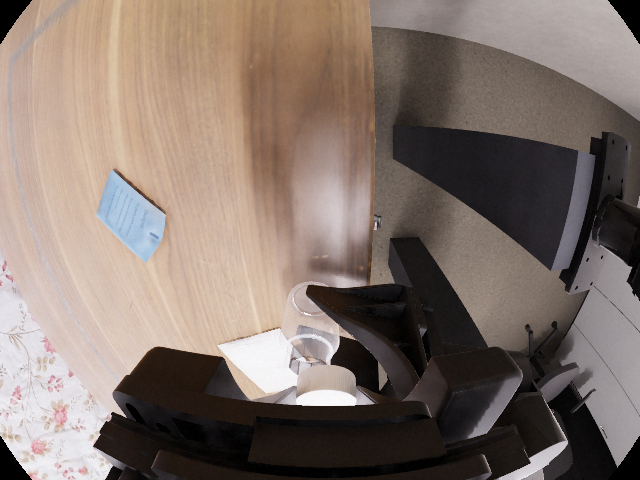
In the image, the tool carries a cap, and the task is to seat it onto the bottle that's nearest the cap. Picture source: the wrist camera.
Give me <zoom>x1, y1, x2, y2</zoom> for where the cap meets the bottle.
<zoom>240, 320, 390, 470</zoom>
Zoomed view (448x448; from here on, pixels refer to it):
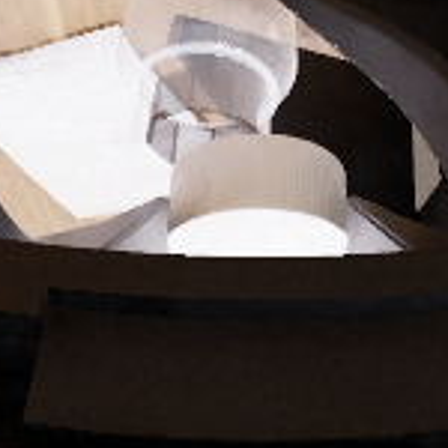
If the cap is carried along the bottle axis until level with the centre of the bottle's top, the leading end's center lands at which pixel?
(259,129)
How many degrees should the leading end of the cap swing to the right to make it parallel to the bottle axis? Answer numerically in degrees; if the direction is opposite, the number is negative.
1
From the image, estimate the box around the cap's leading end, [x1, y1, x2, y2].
[170, 133, 344, 221]
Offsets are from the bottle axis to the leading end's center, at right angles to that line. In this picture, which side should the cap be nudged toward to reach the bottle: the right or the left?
It should be nudged toward the left.
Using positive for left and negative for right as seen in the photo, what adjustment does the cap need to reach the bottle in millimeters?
+13.3 mm
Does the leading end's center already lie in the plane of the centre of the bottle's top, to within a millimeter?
No
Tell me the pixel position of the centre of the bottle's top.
(199,140)
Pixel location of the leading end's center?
(257,181)
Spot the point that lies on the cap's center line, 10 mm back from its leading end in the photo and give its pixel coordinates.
(257,220)
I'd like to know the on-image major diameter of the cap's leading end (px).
174
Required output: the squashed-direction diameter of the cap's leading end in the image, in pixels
88
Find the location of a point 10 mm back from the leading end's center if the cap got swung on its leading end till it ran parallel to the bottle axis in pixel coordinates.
(256,219)
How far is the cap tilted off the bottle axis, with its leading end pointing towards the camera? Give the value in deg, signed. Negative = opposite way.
2
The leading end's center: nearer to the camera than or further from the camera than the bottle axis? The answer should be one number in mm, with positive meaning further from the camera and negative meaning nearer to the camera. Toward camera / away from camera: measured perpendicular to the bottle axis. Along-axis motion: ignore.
-5.7
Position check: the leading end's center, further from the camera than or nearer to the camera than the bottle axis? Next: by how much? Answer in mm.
5.7 mm nearer
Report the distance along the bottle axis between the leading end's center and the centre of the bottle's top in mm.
14.4 mm
